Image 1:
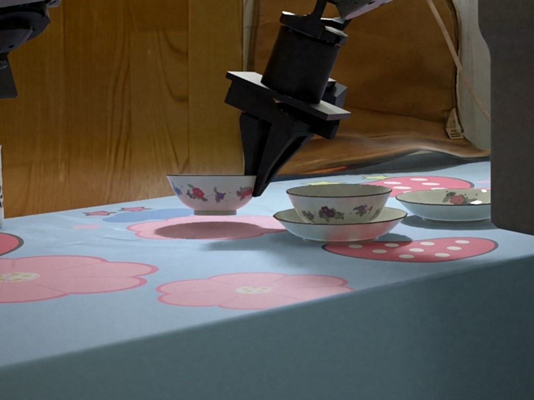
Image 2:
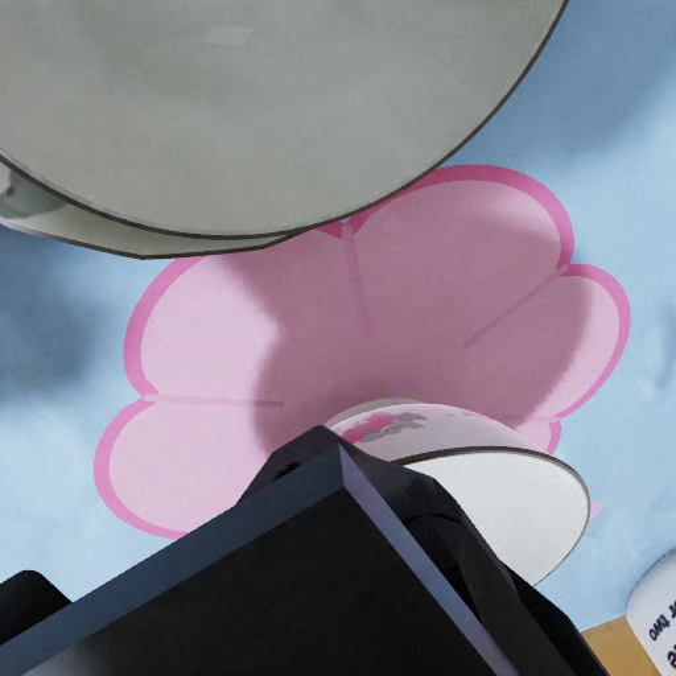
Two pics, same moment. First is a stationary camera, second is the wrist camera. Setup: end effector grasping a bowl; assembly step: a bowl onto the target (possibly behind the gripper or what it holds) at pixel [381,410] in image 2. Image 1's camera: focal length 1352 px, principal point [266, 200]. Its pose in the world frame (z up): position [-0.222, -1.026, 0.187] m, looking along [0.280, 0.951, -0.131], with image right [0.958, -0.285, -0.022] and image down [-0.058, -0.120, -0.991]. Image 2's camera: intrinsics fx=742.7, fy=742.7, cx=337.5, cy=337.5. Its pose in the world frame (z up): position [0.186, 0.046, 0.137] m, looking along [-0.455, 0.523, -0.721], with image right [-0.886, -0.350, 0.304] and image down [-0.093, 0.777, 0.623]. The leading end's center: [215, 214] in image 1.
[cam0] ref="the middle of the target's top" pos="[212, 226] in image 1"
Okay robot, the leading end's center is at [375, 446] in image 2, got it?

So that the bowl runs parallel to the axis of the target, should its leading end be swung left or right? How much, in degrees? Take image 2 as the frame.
Left, 6°

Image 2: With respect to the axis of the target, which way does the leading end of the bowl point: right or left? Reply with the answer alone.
Right

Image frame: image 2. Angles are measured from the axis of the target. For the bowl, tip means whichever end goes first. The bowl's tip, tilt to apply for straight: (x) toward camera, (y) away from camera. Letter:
y

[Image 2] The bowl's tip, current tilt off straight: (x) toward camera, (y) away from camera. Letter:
x

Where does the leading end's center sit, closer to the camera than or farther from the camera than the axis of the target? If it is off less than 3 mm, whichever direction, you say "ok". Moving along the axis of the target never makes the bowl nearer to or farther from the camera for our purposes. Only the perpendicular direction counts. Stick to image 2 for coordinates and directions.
ok

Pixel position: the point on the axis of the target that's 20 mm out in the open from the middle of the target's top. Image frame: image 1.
[211, 205]

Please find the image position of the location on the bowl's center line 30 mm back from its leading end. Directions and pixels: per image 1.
[215, 182]

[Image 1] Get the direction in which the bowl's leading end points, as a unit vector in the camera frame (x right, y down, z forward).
[0.00, 1.00, 0.03]

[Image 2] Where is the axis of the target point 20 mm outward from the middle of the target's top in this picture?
[407, 461]

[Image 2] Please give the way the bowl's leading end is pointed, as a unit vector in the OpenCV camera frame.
[-0.22, -0.69, 0.69]

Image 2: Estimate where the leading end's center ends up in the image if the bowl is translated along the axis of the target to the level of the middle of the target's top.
[362, 420]

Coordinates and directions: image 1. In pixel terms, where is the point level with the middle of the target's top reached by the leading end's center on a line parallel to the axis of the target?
[215, 225]

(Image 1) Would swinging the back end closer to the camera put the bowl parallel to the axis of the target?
Yes

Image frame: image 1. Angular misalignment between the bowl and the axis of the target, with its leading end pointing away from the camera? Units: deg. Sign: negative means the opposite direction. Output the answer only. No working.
-6
